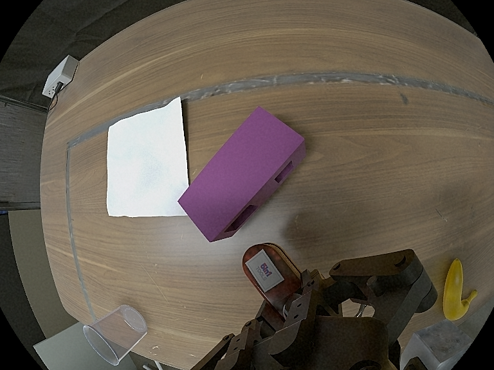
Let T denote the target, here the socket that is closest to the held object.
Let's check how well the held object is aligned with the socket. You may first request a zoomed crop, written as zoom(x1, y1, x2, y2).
zoom(180, 170, 330, 320)
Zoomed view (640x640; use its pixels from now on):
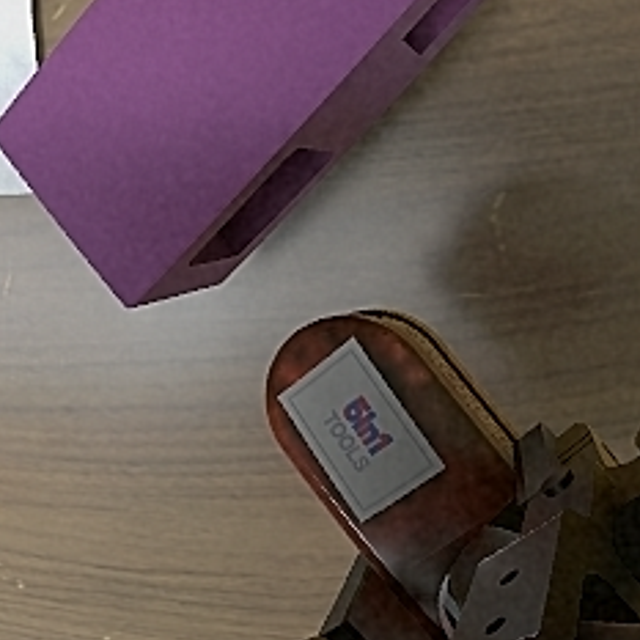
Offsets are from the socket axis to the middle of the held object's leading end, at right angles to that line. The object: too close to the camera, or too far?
Too close
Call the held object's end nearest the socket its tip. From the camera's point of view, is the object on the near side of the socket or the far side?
The near side.
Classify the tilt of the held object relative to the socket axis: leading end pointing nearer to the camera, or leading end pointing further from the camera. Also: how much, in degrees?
further, 4°
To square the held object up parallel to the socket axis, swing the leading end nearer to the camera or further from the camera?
nearer
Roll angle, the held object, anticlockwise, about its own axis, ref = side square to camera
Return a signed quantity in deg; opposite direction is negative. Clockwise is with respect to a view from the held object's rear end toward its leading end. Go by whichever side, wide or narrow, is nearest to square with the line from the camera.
18
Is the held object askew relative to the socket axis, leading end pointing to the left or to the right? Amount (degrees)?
right, 5°
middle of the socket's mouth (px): (264, 207)
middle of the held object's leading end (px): (314, 328)
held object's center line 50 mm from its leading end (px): (474, 523)
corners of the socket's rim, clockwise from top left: (295, 147), (337, 152), (239, 255), (183, 268)
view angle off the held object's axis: 82°
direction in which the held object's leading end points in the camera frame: [-0.60, -0.69, 0.41]
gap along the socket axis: 27.3 mm
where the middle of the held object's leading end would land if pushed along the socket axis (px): (222, 230)
